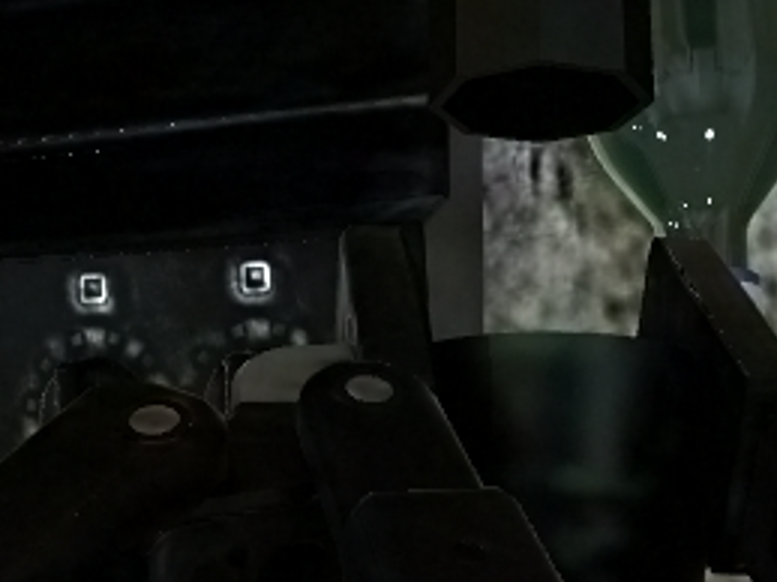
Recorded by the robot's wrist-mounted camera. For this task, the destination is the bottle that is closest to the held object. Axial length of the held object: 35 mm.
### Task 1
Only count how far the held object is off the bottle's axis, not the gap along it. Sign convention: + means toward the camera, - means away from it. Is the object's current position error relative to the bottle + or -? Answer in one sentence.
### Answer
The error is +.
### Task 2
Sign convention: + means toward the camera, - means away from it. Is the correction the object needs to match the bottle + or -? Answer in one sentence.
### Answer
The correction is -.
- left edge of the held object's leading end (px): (400, 362)
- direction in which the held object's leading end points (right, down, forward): [0.03, -0.95, 0.32]
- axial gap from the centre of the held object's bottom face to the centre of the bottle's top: 30.3 mm
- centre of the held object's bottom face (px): (544, 362)
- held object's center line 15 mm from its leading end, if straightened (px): (547, 505)
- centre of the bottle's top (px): (538, 104)
